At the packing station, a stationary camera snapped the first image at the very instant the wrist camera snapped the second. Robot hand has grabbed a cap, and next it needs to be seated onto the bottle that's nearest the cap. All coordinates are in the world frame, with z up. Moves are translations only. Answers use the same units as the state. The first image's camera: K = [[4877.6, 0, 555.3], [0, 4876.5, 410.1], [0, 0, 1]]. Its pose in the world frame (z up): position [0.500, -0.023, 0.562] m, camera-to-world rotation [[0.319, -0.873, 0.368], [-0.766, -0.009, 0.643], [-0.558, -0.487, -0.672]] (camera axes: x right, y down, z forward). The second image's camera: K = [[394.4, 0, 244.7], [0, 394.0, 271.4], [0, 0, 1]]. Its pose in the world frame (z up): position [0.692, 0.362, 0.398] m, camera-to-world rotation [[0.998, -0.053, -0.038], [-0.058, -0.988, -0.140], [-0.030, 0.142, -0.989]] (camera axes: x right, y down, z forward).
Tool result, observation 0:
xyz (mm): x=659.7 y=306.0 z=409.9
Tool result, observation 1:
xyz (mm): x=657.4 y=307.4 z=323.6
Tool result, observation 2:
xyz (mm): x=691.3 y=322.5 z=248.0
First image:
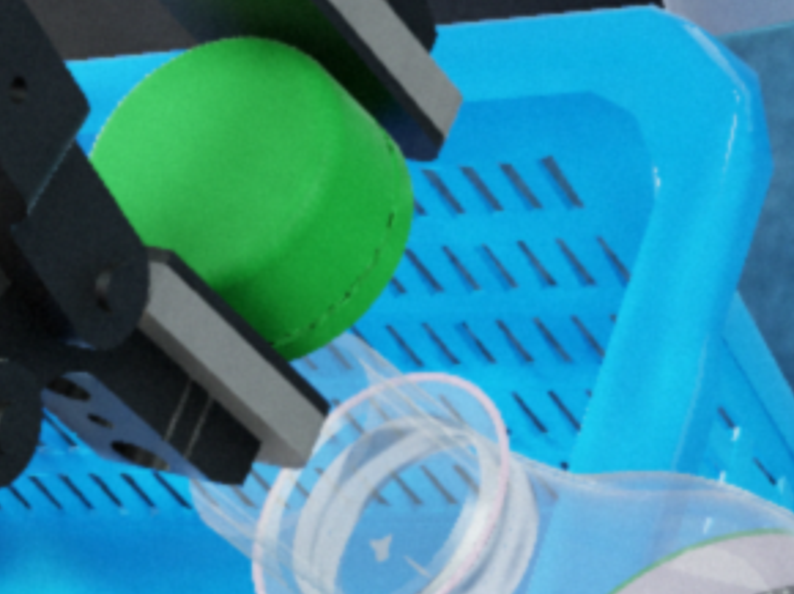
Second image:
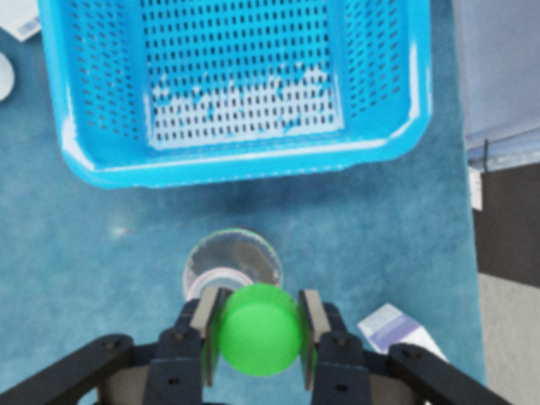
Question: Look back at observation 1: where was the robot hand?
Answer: x=657.4 y=307.4 z=323.6
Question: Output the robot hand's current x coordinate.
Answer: 691.3
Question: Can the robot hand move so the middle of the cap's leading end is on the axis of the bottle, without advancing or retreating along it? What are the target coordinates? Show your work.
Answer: Now at x=691.3 y=322.5 z=248.0
Move by x=-16.7 y=0.9 z=0.0
x: 691.3 - 16.7 = 674.6
y: 322.5 + 0.9 = 323.4
z: 248.0 + 0.0 = 248.0
Answer: x=674.6 y=323.4 z=248.0
